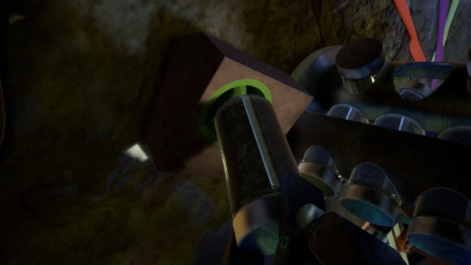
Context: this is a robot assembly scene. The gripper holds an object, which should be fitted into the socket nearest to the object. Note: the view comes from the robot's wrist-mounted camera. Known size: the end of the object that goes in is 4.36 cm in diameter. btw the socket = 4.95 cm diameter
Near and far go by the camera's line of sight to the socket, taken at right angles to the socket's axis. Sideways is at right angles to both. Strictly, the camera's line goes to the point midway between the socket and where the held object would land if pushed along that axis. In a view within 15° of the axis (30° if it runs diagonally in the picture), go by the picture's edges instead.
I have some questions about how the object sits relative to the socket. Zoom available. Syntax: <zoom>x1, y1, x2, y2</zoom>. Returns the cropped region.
<zoom>140, 25, 380, 265</zoom>
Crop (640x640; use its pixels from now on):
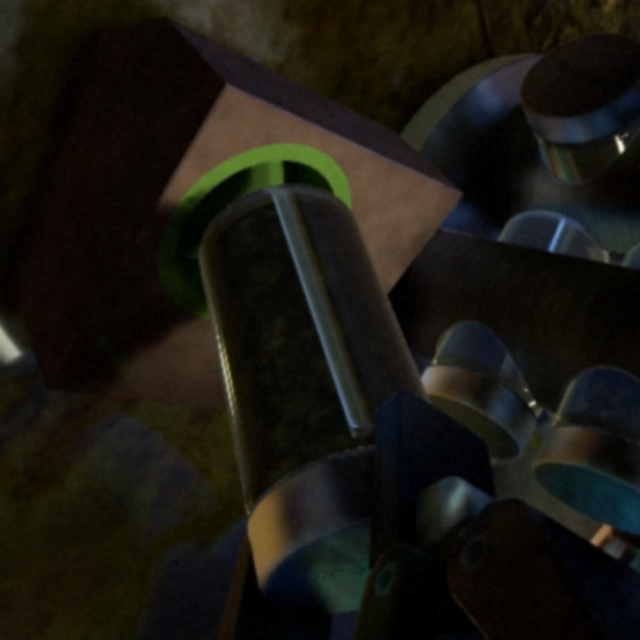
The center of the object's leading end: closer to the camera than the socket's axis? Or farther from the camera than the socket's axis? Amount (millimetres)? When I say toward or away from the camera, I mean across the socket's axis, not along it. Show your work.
Leading end at (277, 242), socket at (258, 238)
Gap along the axis ≈ 7.0 mm
Pushed straight in, it lands at (266, 227)
Its miss has a component of 4.1 px closer to the camera
Scale that way ≈ 2.52 px/mm
Offset = 4.1 / 2.52 = 1.6 mm
Final answer: Closer, 1.6 mm
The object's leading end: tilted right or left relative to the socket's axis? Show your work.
Leading end at (277, 242)
50 mm back along its center line: (321, 391)
If it were straight, that would be at (374, 369)
The difference has a component of 55.5 px left
At about 4.39 px/mm, that's 55.5 / 4.39 = 12.6 mm
Its rear end leans asin(12.6 / 50) = 15° that way, so its leading end points right
Final answer: Right
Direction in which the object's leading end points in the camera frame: [-0.18, -0.72, 0.67]
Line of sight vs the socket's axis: 46°
